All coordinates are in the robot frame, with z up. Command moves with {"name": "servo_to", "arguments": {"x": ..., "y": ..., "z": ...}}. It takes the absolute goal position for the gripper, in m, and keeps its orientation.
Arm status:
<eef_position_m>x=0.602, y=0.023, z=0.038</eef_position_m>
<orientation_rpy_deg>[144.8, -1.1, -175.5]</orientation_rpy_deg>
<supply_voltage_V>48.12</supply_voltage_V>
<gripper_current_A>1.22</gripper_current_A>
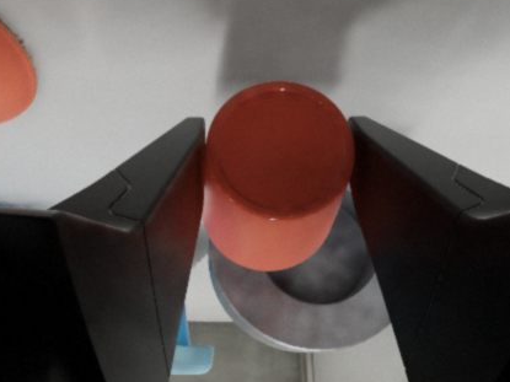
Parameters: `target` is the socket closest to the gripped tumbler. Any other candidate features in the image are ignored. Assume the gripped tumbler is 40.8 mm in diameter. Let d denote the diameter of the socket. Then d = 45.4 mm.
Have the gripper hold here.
{"name": "servo_to", "arguments": {"x": 0.602, "y": 0.023, "z": 0.038}}
